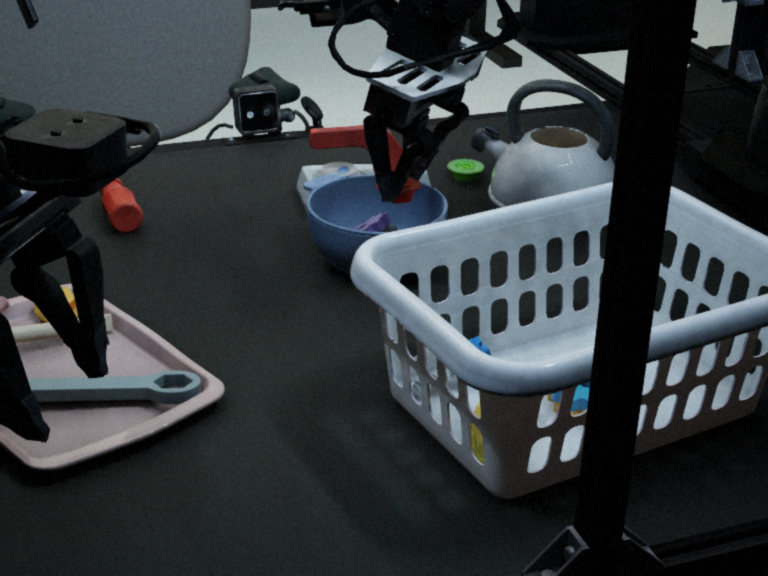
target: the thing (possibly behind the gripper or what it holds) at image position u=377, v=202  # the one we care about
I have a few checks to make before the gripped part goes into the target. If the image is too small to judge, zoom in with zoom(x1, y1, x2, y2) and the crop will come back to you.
zoom(200, 20, 560, 380)
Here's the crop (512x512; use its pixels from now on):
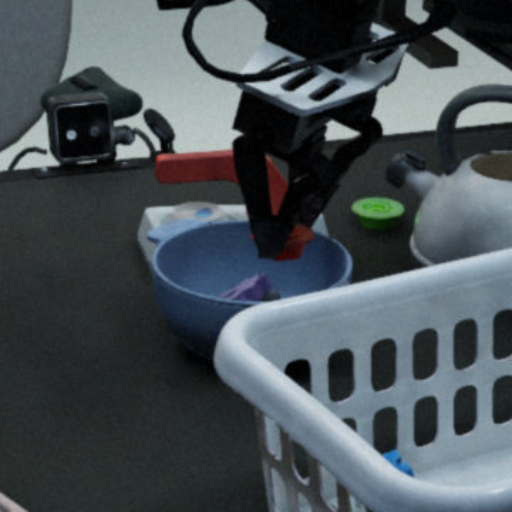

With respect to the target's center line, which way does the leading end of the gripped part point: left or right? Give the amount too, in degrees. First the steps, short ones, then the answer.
Leading end at (282,252)
10 mm back along its center line: (282,236)
If it were straight, that would be at (282,236)
The difference has a component of 0.3 px left
At about 1.73 px/mm, that's 0.3 / 1.73 = 0.2 mm
Its upper end leans asin(0.2 / 10) = 1° that way, so its leading end points right
Answer: 1° right

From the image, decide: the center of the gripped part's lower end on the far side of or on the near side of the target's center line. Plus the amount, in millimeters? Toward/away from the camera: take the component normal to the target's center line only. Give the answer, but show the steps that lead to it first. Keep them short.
Leading end at (282,252), target at (252,260)
Gap along the axis ≈ 12.0 mm
Pushed straight in, it lands at (281,271)
Its miss has a component of 10.7 px to the near side
Scale that way ≈ 0.7 px/mm
Offset = 10.7 / 0.7 = 15.3 mm
Answer: 15.3 mm to the near side

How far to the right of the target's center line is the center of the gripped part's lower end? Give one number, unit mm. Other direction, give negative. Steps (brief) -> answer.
Leading end at (282,252), target at (252,260)
Gap along the axis ≈ 12.0 mm
Pushed straight in, it lands at (281,271)
Its miss has a component of 29.3 px right
Scale that way ≈ 1.7 px/mm
Offset = 29.3 / 1.7 = 17.2 mm
Answer: +17.2

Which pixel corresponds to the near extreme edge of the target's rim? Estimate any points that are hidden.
(251,301)

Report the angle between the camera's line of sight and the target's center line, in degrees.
66

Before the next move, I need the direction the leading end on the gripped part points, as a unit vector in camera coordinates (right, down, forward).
[0.00, 0.89, 0.46]

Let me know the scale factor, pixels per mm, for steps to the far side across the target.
0.7
